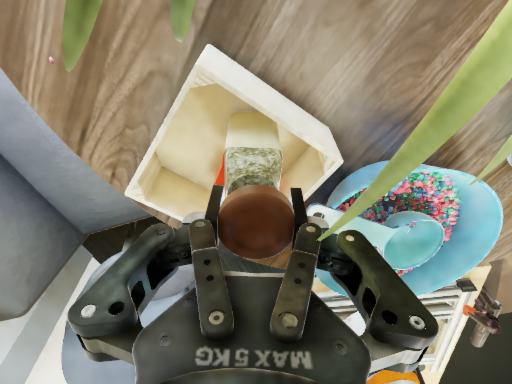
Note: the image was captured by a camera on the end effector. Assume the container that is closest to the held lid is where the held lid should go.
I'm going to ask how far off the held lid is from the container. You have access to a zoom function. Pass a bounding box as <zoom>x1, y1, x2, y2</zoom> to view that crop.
<zoom>190, 140, 320, 270</zoom>
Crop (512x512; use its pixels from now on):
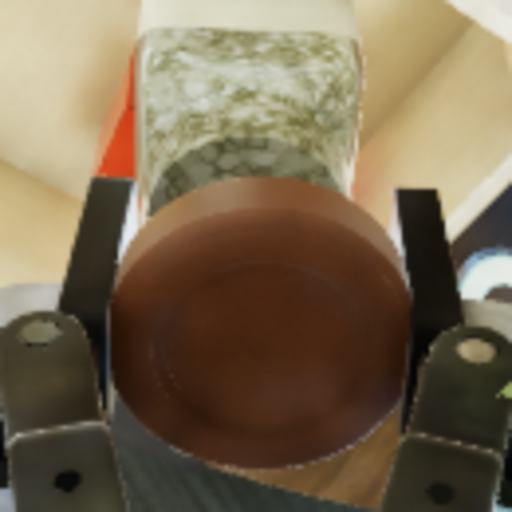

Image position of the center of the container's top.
(246, 224)

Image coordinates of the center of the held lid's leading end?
(260, 306)

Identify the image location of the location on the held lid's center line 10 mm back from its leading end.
(261, 345)

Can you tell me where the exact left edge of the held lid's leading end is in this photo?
(110, 306)

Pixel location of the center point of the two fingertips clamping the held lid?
(264, 226)

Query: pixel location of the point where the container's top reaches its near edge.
(246, 132)

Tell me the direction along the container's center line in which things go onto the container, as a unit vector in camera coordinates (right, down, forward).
[0.00, -0.59, 0.80]

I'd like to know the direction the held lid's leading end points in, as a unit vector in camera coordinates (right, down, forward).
[0.00, -0.48, 0.88]

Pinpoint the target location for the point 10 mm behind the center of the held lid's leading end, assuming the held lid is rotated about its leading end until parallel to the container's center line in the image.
(261, 353)

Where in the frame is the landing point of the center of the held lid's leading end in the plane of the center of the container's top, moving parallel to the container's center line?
(260, 197)

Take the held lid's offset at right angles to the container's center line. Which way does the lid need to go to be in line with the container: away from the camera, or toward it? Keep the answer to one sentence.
It needs to go away from the camera.

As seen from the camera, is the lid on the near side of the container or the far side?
near

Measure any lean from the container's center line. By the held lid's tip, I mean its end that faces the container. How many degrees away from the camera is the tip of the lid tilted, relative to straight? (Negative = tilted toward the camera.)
8°

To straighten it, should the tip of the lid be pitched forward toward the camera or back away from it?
The tip should be pitched forward toward the camera.

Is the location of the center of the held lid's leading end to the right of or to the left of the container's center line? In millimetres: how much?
2 mm right
